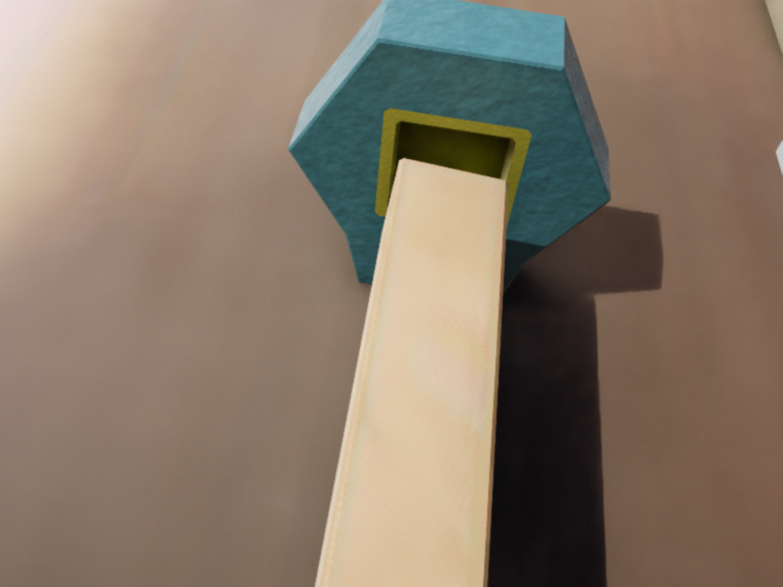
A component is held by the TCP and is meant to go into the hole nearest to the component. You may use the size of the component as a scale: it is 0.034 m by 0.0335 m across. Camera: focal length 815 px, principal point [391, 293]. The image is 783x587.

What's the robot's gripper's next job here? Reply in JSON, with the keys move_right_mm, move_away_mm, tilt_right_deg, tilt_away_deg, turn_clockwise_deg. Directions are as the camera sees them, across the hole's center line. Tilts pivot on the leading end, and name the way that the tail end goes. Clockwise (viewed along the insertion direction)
{"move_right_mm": 0.2, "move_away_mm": 0.3, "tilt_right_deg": -1, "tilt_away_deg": 0, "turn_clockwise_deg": -5}
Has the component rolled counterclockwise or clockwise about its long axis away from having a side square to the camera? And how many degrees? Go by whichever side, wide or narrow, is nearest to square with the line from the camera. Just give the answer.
7° clockwise
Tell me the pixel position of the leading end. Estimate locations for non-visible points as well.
[442, 207]
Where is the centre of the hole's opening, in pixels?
[448, 175]
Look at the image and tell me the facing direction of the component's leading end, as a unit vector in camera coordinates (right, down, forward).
[0.13, -0.76, 0.64]
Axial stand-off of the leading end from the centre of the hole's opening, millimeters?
15.5 mm
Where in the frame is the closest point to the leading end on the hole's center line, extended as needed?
[443, 208]
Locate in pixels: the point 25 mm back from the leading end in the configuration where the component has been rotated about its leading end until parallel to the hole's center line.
[434, 265]
